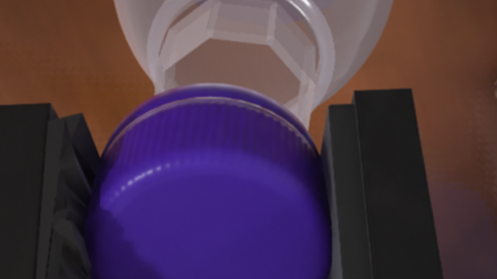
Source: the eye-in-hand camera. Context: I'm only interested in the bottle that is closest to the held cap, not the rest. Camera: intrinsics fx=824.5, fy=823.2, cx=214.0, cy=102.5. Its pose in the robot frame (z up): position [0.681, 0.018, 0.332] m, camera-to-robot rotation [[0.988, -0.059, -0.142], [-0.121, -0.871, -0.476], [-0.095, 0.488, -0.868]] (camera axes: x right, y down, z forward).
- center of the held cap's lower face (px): [210, 179]
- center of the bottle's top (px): [232, 103]
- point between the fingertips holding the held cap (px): [208, 151]
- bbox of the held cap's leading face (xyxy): [99, 81, 321, 264]
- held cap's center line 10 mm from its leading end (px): [210, 226]
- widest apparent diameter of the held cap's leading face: 222 px
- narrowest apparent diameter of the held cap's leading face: 182 px
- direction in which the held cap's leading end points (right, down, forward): [0.00, -0.50, 0.87]
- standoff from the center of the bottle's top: 14.1 mm
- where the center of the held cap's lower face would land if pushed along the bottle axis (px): [220, 125]
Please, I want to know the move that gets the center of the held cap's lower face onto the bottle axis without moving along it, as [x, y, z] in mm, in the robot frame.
[2.3, 3.5, 0.0]
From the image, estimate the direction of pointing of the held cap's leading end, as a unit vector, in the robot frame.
[-0.09, 0.02, -1.00]
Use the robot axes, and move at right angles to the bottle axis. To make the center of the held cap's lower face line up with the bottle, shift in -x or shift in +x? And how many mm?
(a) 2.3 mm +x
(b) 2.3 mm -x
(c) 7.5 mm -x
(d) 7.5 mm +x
a
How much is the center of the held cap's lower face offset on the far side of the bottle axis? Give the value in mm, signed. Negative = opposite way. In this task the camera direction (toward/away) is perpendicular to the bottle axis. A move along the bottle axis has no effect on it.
4.0
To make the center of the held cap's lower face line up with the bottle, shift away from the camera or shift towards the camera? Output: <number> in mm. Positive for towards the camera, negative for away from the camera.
4.0
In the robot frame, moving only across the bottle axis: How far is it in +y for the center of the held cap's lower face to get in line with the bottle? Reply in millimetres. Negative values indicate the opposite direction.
3.5
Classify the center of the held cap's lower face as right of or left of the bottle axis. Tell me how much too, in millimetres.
1.3 mm left
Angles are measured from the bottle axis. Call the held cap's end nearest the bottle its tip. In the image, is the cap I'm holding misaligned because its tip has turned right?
No
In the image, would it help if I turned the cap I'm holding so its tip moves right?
Yes
